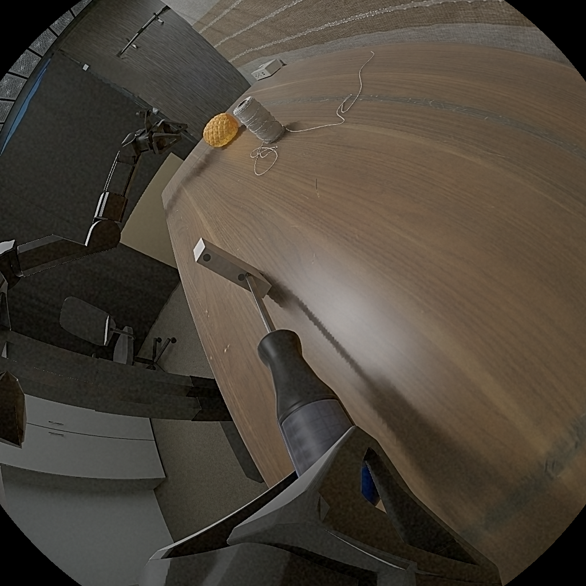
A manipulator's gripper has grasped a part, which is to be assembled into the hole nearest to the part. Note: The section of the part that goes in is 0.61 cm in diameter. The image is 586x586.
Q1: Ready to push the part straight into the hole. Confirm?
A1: No. Tilt the part's rear end 5 degrees right and 7 degrees up in the image, pivoting on its leading end. Move the part 6.0 mm left and 4.0 mm down in the image. Then guide it straight in.
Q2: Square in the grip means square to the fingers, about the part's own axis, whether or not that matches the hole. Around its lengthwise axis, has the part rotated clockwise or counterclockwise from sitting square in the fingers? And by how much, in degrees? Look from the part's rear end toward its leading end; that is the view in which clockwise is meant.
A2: Can't tell exactly from this view: probably between 21 degrees clockwise and 19 degrees counterclockwise. I'd look again from closer, or from another side.
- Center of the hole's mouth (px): x=241, y=277
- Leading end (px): x=247, y=272
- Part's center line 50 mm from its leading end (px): x=257, y=298
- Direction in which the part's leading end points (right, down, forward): [-0.33, -0.50, 0.80]
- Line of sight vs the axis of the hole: 23 degrees
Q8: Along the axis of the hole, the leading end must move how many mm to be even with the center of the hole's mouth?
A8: Hard to tell at this size: roughly 0 to 6 mm. A closer look would help.
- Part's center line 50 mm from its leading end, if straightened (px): x=262, y=291
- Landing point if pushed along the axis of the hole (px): x=247, y=272
